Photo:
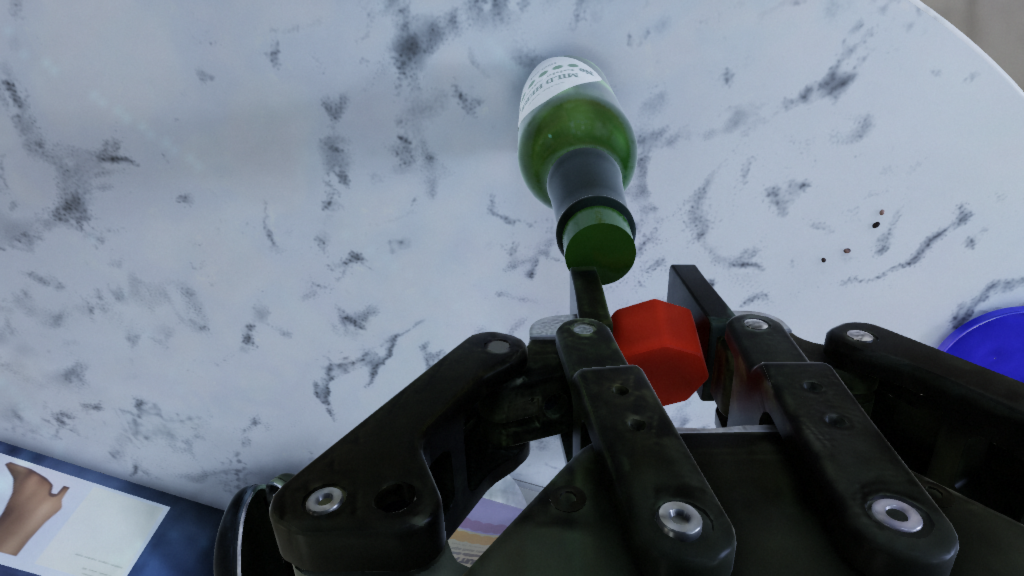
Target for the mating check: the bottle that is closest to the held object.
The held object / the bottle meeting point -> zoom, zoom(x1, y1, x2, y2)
zoom(520, 170, 800, 450)
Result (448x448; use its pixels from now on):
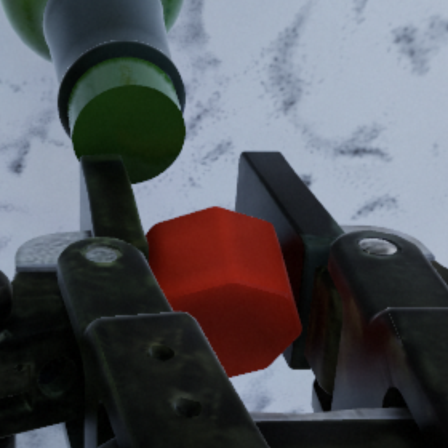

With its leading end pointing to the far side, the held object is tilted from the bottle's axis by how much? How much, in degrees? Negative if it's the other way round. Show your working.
If it were straight, the held object would be seen about 38° from end-on
It's seen about 48° from end-on
Its back end leans 48 - 38 = 10° to the far side, so its leading end points to the near side
Answer: -10

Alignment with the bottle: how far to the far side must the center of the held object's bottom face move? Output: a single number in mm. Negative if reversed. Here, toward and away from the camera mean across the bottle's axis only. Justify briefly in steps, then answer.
Leading end at [204, 262], bottle at [128, 136]
Gap along the axis ≈ 26.9 mm
Pushed straight on, it lands at [177, 174]
Its miss has a component of 49.4 px to the far side
Scale that way ≈ 4.8 px/mm
Offset = 49.4 / 4.8 = 10.3 mm
Answer: -10.3

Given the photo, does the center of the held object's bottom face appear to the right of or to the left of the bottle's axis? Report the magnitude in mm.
Right, 6.5 mm
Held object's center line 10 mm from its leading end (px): [215, 312]
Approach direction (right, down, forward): [0.02, -0.53, 0.85]
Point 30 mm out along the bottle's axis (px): [151, 232]
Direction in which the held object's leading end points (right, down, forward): [0.00, -0.67, 0.74]
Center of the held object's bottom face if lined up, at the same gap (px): [148, 221]
